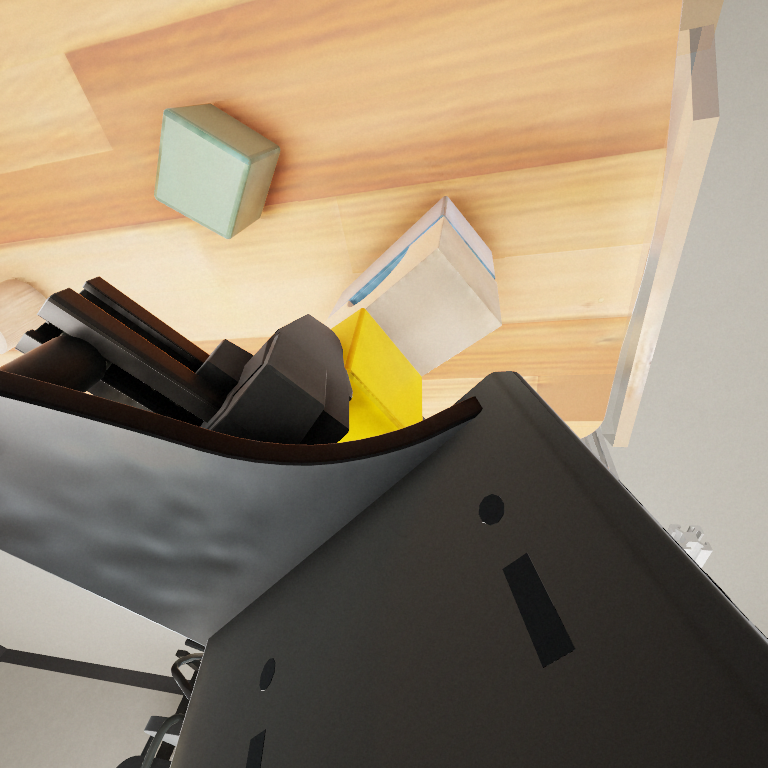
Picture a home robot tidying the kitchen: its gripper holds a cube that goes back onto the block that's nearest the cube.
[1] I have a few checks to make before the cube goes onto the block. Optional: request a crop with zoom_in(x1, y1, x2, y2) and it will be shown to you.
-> zoom_in(180, 100, 630, 550)
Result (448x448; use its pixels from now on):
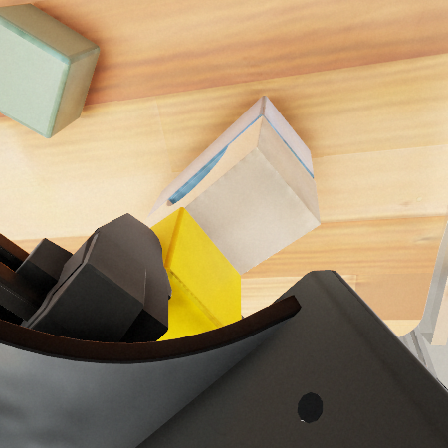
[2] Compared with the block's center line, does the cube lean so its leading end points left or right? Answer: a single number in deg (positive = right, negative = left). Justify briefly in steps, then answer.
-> Leading end at (176, 265)
10 mm back along its center line: (171, 285)
If it were straight, that would be at (168, 286)
The difference has a component of 2.9 px right
At about 3.65 px/mm, that's 2.9 / 3.65 = 0.8 mm
Its rear end leans asin(0.8 / 10) = 5° that way, so its leading end points left
Answer: -5
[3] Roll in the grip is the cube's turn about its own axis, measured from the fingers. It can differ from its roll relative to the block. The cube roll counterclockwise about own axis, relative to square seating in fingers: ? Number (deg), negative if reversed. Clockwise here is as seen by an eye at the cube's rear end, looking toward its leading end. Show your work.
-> Across its leading end, its midline runs from (144, 230) to (204, 296)
Square in the fingers, that would run from (139, 234) to (209, 293)
So it's rolled about 8° clockwise
Answer: -8
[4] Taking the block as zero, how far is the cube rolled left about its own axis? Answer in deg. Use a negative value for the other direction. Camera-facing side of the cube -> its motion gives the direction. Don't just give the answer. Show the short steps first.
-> Across its leading end, its midline runs from (144, 230) to (204, 296)
Matched to the block, that would run from (139, 233) to (208, 293)
So it's rolled about 7° right
Answer: -7
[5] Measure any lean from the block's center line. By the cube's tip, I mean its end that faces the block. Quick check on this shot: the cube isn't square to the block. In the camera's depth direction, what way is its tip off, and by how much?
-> Away from the camera, 3°
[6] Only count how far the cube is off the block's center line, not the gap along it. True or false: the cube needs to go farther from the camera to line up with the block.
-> False
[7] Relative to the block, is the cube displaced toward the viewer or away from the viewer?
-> Away from the viewer
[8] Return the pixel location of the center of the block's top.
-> (211, 245)
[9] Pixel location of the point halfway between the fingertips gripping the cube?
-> (166, 292)
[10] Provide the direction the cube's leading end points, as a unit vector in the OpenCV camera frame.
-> [0.07, -0.60, 0.80]
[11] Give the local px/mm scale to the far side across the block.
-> 2.6
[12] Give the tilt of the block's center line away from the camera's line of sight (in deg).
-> 34
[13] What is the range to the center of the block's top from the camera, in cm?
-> 12.3 cm
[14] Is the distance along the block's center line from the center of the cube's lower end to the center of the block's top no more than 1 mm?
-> no
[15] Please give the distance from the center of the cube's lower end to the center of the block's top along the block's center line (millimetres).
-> 12.1
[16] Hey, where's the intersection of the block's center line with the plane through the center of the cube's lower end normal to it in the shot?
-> (205, 268)
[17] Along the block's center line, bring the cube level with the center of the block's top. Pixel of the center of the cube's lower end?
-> (184, 243)
